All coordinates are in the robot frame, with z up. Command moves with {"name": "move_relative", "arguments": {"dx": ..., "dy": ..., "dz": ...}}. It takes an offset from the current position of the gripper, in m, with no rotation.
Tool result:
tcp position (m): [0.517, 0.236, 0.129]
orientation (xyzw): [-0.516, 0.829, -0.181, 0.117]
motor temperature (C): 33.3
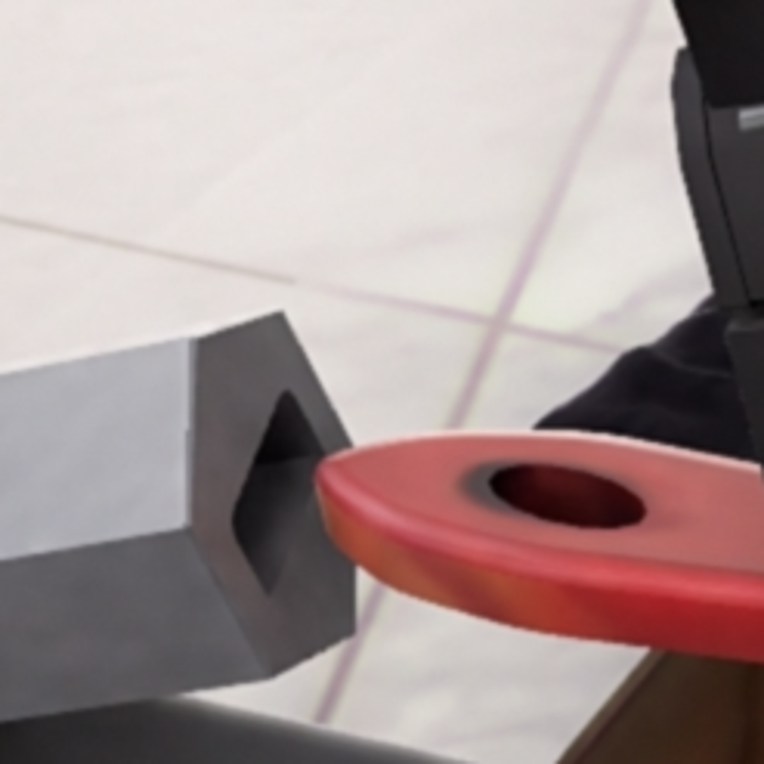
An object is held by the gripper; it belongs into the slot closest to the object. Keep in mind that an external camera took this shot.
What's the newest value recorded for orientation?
[-0.516, 0.829, -0.181, 0.117]
